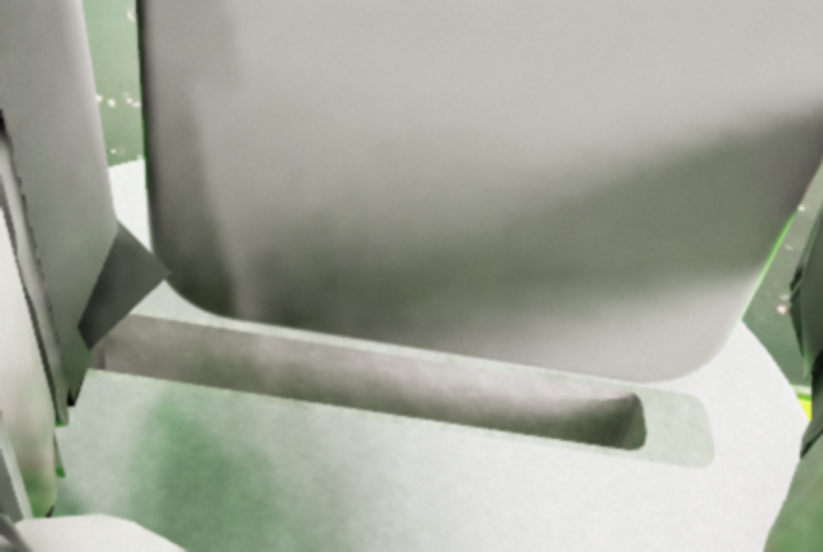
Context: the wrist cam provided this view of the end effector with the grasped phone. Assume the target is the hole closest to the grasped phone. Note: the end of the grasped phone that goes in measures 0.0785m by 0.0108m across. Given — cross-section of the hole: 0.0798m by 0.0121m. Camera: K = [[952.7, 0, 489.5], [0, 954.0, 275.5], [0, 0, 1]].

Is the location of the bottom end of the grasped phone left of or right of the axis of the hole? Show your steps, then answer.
Lower end at [438, 334], hole at [368, 379]
Gap along the axis ≈ 5.2 mm
Pushed straight in, it lands at [433, 361]
Its miss has a component of 60.3 px right
Scale that way ≈ 7.03 px/mm
Offset = 60.3 / 7.03 = 8.6 mm
=> right
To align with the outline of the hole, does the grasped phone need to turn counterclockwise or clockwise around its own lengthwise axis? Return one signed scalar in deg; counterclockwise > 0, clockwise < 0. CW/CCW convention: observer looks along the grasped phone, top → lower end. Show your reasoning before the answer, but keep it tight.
Across its lower end, its midline runs from [203, 297] to [662, 368]
Matched to the hole, that would run from [204, 294] to [662, 371]
So it's rolled about 1° counterclockwise
=> -1
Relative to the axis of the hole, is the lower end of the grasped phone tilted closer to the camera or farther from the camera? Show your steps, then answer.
Lower end at [438, 334]
30 mm back along its center line: [476, 162]
If it were straight, that would be at [474, 150]
The difference has a component of 10.7 px closer to the camera
At about 3.96 px/mm, that's 10.7 / 3.96 = 2.7 mm
Its top leans asin(2.7 / 30) = 5° that way, so its lower end points farther from the camera
=> farther
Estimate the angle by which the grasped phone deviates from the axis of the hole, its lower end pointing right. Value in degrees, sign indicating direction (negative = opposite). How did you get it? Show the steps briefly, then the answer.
Lower end at [438, 334]
30 mm back along its center line: [476, 162]
If it were straight, that would be at [474, 150]
The difference has a component of 3.2 px right
At about 8.13 px/mm, that's 3.2 / 8.13 = 0.4 mm
Its top leans asin(0.4 / 30) = 1° that way, so its lower end points left
=> -1
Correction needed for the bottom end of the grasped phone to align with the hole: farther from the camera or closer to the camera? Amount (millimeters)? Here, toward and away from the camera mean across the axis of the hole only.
6.1 mm closer
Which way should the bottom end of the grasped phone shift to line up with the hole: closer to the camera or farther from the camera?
closer
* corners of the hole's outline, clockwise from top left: [94, 307], [641, 393], [650, 453], [60, 364]
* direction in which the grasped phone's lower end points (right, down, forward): [-0.19, 0.73, 0.65]
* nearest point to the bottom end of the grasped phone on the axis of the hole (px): [372, 352]
